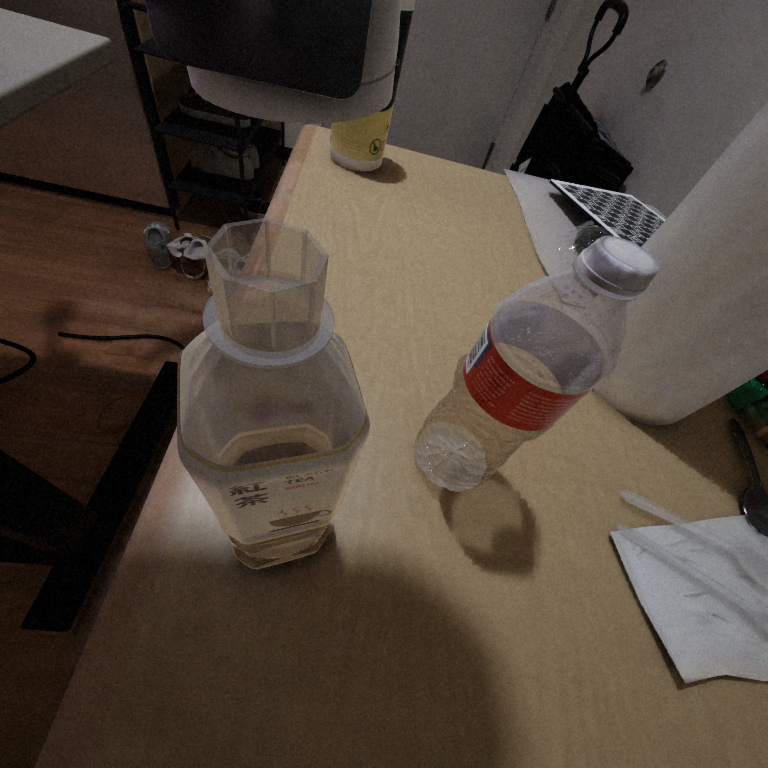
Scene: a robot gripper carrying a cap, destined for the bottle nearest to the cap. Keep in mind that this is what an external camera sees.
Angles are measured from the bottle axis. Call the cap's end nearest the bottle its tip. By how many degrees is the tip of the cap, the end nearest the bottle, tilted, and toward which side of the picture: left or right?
6° to the right
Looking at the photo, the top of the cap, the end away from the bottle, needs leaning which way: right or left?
right
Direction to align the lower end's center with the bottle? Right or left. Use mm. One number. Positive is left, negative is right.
+5.1
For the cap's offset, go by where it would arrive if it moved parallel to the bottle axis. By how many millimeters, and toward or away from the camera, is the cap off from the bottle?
2.5 mm away from the camera.
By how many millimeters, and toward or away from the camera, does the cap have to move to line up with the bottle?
2.5 mm toward the camera.
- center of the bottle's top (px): (269, 251)
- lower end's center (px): (295, 84)
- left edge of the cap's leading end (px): (190, 76)
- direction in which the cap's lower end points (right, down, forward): [-0.11, 0.56, 0.82]
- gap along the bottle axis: 29.8 mm
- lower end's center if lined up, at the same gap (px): (261, 82)
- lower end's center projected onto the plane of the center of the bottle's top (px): (293, 246)
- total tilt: 6°
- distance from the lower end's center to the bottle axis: 5.7 mm
